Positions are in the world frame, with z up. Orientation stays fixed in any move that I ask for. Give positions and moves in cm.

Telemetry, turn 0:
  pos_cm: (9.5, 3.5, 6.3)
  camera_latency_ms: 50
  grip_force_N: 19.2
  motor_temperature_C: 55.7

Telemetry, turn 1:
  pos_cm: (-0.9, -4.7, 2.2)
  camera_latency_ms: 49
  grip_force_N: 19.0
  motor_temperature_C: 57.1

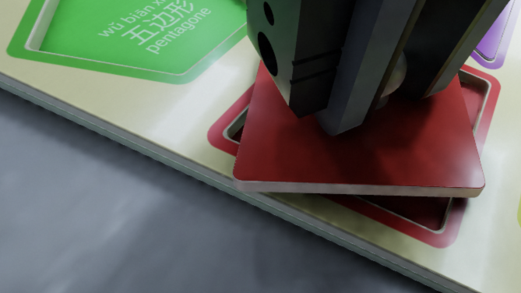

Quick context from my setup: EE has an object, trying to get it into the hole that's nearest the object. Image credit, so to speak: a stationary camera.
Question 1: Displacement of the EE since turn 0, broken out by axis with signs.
(-10.4, -8.2, -4.1)

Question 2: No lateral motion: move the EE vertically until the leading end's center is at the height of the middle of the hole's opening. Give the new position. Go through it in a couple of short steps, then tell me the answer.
Now at (-0.9, -4.7, 2.2)
Move by (0.0, 0.0, -0.2)
x: -0.9 + 0.0 = -0.9
y: -4.7 + 0.0 = -4.7
z: 2.2 - 0.2 = 2.0
Answer: (-0.9, -4.7, 2.0)

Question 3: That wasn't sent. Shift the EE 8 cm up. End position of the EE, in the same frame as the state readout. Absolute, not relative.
(-0.9, -4.7, 10.2)
